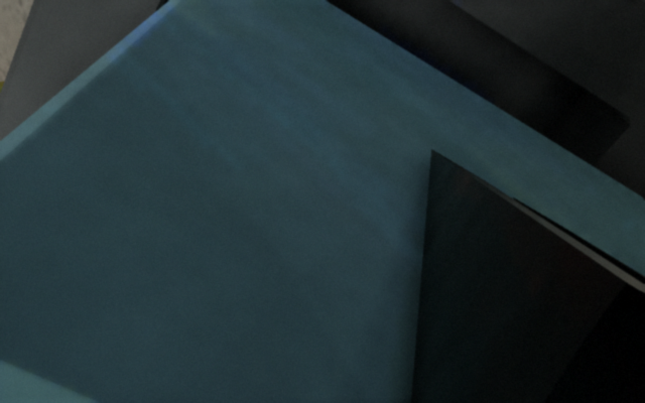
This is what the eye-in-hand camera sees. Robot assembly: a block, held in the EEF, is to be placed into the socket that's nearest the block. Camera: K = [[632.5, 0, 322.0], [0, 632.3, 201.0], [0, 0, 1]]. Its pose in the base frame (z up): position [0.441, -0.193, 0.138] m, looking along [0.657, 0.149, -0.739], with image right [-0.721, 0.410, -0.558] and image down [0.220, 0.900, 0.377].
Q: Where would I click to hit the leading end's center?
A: [331, 249]
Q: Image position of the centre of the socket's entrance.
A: [326, 190]
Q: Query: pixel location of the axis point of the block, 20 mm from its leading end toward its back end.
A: [322, 358]
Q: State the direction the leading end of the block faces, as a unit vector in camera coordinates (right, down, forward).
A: [0.06, -0.50, 0.86]
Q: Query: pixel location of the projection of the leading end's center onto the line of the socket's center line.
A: [329, 222]
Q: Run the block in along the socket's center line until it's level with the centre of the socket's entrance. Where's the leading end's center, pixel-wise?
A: [328, 216]
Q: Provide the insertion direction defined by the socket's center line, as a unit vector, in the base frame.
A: [0.47, -0.36, -0.80]
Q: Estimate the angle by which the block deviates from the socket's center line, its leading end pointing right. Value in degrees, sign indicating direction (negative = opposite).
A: 6
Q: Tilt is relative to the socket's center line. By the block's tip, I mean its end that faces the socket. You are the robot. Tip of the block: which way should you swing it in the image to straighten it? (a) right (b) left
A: b
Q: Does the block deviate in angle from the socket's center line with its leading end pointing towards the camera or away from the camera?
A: away
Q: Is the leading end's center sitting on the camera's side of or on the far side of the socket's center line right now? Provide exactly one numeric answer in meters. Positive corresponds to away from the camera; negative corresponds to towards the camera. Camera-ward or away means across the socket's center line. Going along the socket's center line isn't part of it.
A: 0.0043
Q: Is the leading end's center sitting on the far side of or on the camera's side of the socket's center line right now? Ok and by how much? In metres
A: far side, 0.0043 m
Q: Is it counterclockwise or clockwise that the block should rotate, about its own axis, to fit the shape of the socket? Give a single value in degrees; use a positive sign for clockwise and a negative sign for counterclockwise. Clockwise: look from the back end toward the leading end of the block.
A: 1
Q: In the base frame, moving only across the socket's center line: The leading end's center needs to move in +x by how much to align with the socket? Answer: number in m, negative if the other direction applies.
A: -0.0021
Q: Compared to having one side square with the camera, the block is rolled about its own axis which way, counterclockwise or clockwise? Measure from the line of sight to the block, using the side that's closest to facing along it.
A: clockwise
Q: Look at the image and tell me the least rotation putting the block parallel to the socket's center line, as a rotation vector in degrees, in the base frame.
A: [-4, -4, -1]
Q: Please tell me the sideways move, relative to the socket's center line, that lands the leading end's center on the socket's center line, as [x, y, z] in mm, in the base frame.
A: [-2.1, -3.7, 0.4]
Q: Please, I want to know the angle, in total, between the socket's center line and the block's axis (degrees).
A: 6°
